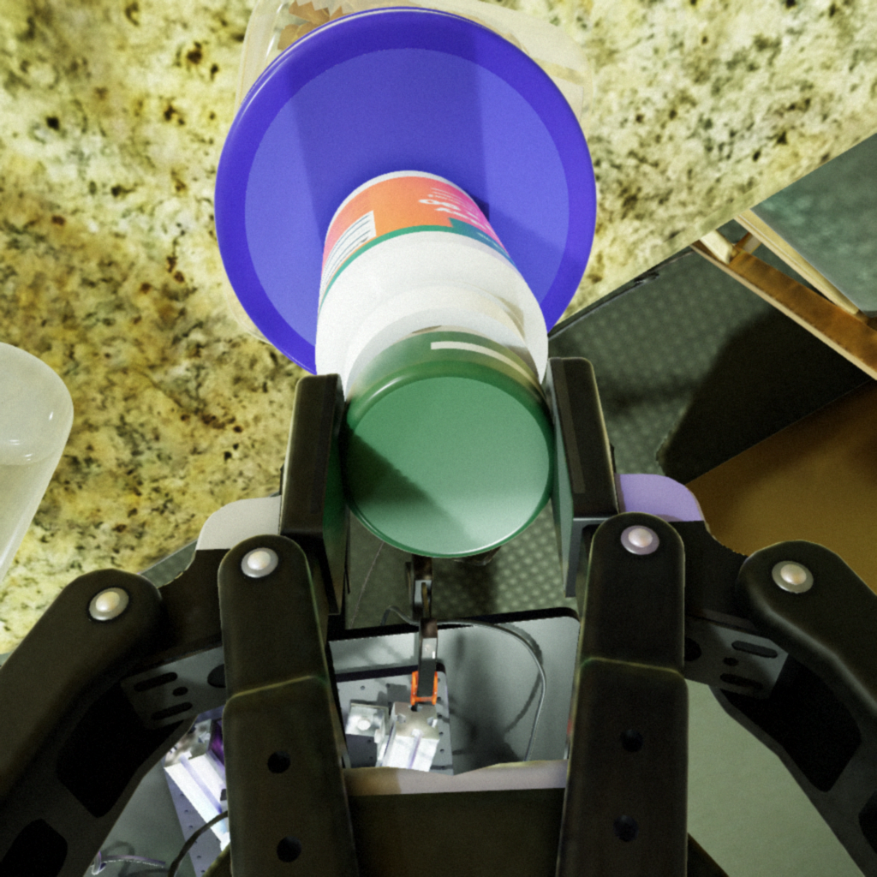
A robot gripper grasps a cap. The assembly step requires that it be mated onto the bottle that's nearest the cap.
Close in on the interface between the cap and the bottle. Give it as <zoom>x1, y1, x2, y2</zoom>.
<zoom>210, 210, 590, 590</zoom>
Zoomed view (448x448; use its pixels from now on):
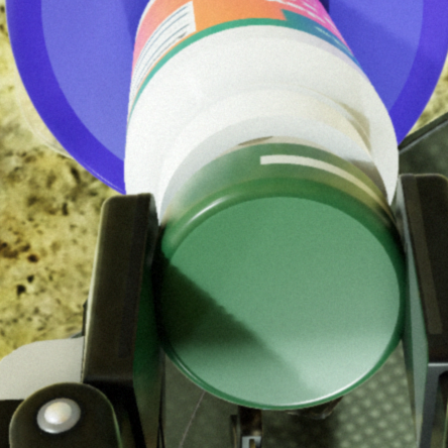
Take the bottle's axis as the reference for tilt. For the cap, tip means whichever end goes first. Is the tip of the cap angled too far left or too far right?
Too far right
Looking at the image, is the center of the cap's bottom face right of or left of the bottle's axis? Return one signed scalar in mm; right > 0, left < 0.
-1
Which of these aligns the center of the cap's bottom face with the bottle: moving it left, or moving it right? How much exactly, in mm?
1 mm right
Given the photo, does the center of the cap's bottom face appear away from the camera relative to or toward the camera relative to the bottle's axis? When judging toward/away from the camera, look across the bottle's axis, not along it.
Away
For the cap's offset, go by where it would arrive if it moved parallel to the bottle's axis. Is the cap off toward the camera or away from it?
away
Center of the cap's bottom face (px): (278, 257)
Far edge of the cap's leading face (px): (301, 358)
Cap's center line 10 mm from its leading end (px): (279, 288)
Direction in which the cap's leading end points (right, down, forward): [-0.01, -0.47, 0.88]
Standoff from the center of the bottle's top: 8 mm
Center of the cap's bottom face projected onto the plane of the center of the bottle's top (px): (273, 236)
